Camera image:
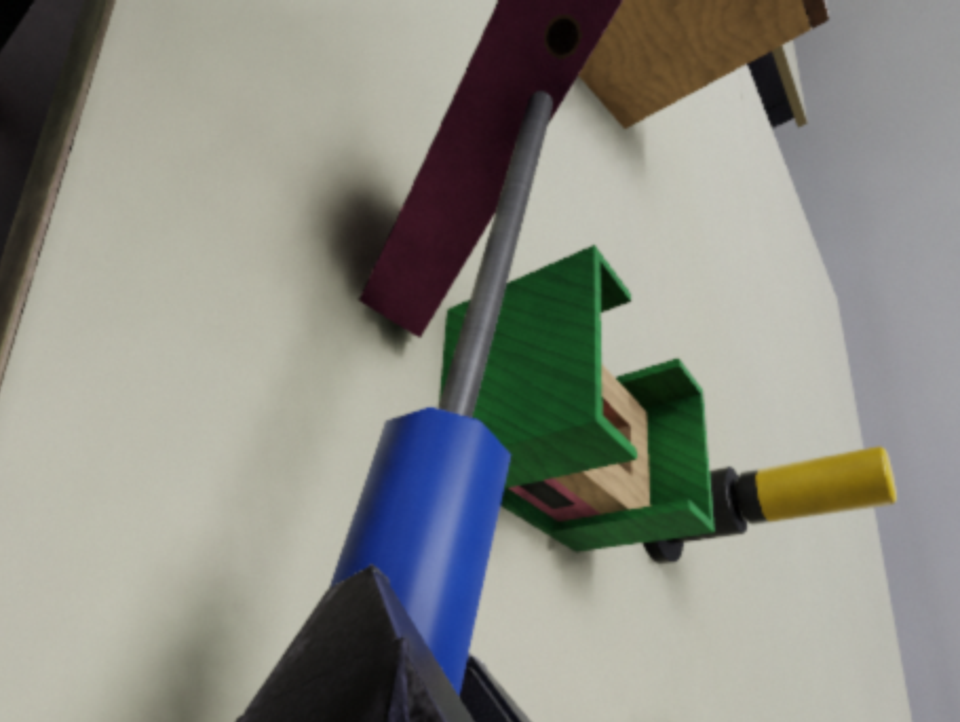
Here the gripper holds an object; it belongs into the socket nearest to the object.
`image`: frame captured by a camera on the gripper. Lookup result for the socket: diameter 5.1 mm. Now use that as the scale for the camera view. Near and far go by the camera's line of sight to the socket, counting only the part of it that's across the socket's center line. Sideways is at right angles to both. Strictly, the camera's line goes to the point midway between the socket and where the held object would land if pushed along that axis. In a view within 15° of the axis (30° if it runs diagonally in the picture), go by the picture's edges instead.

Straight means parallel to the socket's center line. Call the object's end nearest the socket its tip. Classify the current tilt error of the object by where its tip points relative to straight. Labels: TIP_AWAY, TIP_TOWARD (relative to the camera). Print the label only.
TIP_TOWARD
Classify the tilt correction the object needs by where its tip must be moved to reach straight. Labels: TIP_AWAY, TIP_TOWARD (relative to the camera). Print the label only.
TIP_AWAY
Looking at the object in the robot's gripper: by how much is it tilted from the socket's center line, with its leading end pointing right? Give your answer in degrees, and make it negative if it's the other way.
-8
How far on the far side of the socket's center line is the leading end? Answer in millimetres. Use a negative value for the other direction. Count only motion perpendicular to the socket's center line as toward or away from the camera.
9
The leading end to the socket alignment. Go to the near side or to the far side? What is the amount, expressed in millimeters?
9 mm to the near side
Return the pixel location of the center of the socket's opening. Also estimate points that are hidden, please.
[562, 36]
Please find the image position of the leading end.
[541, 98]
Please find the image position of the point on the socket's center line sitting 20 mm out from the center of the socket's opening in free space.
[536, 78]
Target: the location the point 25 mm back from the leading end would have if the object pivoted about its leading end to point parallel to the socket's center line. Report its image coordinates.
[507, 158]
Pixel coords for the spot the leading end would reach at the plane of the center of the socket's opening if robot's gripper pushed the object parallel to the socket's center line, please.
[543, 95]
